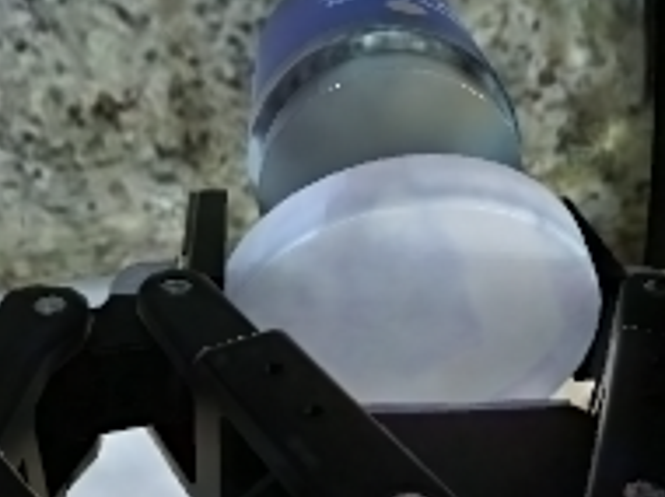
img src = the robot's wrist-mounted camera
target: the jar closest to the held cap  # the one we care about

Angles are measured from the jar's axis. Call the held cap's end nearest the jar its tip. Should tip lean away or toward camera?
away
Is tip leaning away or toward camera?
toward
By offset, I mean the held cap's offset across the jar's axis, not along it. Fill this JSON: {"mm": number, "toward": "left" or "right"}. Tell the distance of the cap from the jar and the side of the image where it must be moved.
{"mm": 2.8, "toward": "right"}
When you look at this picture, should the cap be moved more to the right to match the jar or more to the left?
right
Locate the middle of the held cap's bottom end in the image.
(404, 305)
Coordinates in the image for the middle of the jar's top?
(393, 195)
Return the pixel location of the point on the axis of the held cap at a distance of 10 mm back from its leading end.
(412, 348)
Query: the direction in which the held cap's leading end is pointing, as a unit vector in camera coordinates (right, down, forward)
[-0.02, -0.63, 0.77]
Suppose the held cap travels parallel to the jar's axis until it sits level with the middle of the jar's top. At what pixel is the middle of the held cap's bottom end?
(380, 198)
